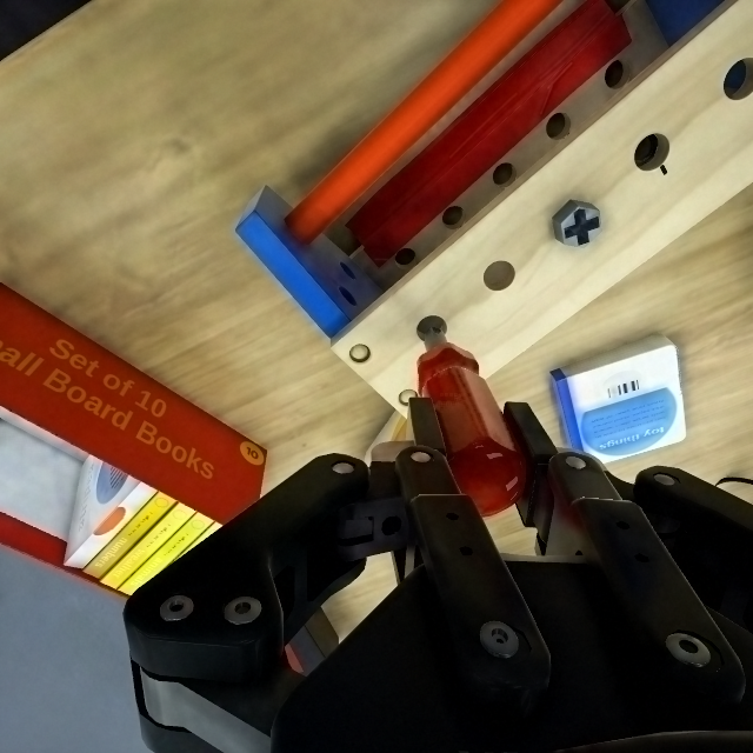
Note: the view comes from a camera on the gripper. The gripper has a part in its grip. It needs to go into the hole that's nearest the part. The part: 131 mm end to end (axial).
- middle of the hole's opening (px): (431, 329)
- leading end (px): (431, 330)
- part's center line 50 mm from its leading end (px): (444, 369)
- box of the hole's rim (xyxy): [416, 315, 446, 342]
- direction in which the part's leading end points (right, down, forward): [-0.01, -0.39, 0.92]
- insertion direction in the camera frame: [-0.07, -0.52, 0.85]
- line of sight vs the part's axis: 19.1°
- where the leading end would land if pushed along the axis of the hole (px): (430, 328)
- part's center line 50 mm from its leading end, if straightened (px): (450, 386)
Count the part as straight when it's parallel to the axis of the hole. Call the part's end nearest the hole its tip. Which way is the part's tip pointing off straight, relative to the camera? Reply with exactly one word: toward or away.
away
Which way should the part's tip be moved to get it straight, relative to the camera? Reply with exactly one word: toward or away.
toward
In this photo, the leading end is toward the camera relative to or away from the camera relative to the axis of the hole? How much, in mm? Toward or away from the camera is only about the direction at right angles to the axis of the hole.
toward, 1 mm
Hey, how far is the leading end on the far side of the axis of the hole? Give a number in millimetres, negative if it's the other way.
-1
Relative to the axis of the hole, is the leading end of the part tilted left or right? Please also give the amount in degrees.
0.0°
